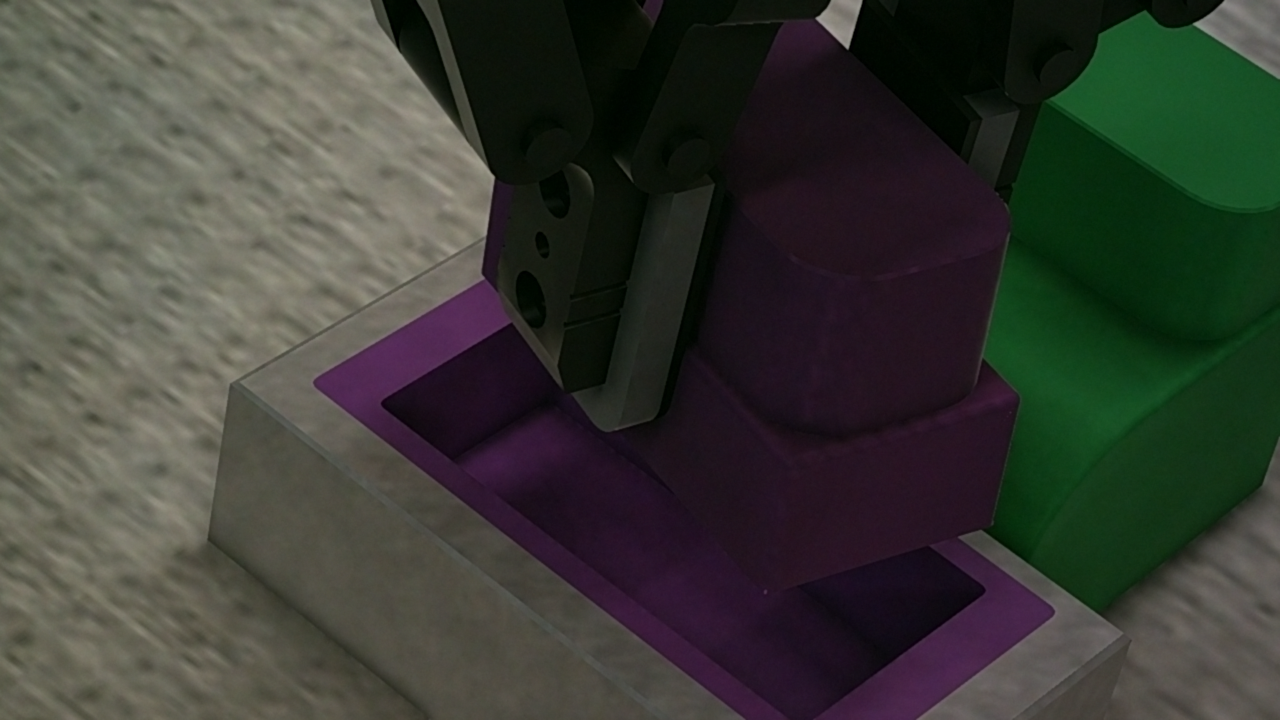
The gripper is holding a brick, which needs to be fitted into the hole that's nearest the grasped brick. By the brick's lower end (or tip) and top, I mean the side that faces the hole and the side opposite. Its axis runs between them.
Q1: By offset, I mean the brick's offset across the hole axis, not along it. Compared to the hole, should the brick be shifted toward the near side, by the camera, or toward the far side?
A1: Toward the near side, 1 mm.
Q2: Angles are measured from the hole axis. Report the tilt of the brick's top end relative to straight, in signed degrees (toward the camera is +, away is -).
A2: -4°
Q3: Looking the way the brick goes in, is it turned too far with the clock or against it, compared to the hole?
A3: With it
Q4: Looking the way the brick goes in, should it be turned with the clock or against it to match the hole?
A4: Against it
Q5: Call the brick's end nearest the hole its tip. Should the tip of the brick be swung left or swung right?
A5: It should be swung left.
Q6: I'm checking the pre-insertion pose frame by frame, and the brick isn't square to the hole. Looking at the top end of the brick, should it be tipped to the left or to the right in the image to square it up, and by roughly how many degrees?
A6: To the right, about 3°
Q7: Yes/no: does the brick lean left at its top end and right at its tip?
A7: yes
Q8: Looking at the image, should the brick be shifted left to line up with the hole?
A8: Yes
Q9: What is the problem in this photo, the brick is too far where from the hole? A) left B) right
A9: B
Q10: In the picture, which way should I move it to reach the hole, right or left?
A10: left
